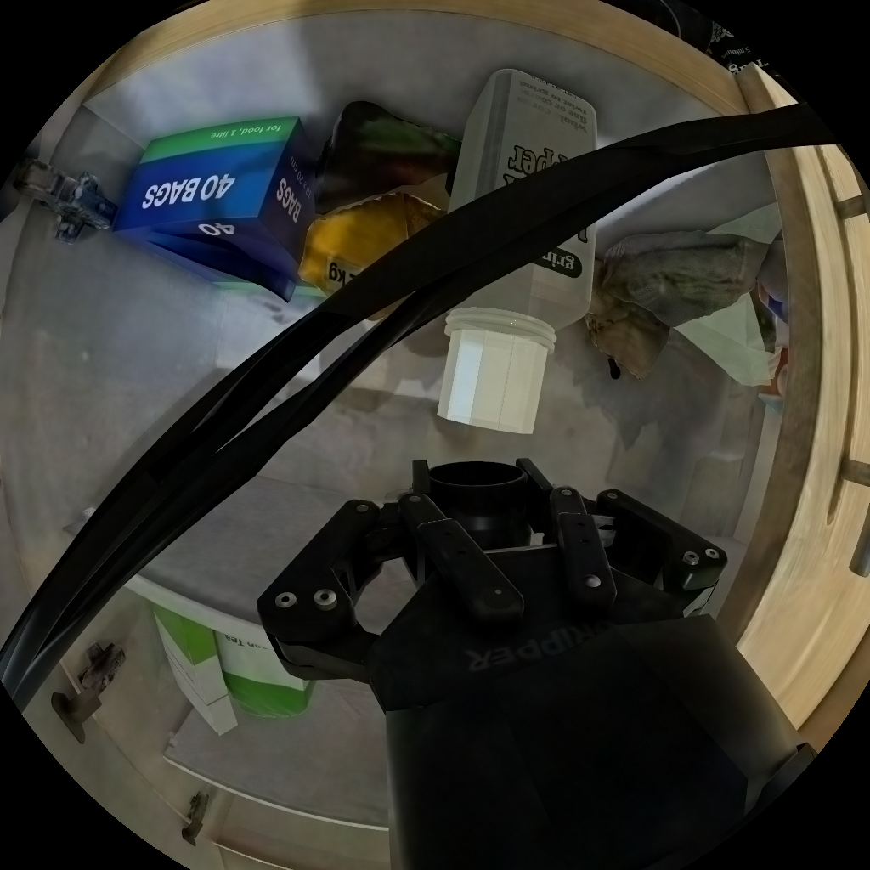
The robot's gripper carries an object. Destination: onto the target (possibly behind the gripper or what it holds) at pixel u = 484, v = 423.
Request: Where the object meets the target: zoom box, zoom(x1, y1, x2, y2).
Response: zoom(400, 360, 620, 580)
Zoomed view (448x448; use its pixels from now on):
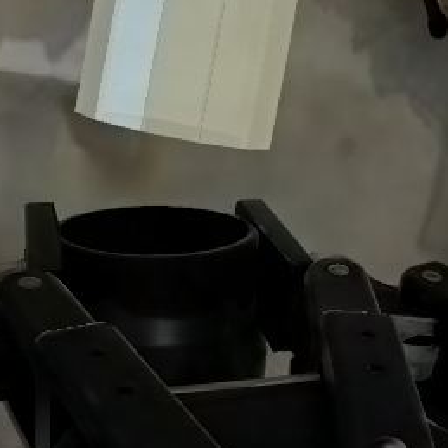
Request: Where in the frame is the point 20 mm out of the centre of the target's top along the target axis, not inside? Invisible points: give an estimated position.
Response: (154, 220)
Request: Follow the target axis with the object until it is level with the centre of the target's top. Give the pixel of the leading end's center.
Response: (174, 126)
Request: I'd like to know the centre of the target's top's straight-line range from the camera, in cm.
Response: 14.7 cm
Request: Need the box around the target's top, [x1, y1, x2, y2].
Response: [77, 109, 267, 150]
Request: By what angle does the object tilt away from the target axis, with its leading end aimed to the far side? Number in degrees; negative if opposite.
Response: -2
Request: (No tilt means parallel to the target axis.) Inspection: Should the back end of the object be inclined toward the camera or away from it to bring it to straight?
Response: The back end should be inclined 2° toward the camera.
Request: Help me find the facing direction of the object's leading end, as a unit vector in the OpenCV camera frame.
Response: [-0.03, -0.99, -0.15]
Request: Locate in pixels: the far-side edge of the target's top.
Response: (173, 121)
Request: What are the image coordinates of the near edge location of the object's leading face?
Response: (148, 258)
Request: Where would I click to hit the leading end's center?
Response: (153, 227)
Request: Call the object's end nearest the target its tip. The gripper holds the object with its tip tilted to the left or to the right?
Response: The tip is tilted to the left.
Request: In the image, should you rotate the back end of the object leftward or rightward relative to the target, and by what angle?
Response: Leftward, 11°
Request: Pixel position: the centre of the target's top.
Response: (172, 128)
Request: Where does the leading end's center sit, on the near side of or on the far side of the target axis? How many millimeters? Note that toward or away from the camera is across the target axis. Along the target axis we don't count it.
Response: Can't tell exactly from this view: probably between 9.0 mm to the near side and 9.0 mm to the far side. A closer look or another angle would help.
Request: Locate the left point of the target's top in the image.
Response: (76, 110)
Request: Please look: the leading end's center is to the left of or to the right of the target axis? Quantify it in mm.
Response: 0.2 mm right
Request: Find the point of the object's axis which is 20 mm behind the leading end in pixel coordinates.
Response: (153, 310)
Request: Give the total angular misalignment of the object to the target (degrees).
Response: 12
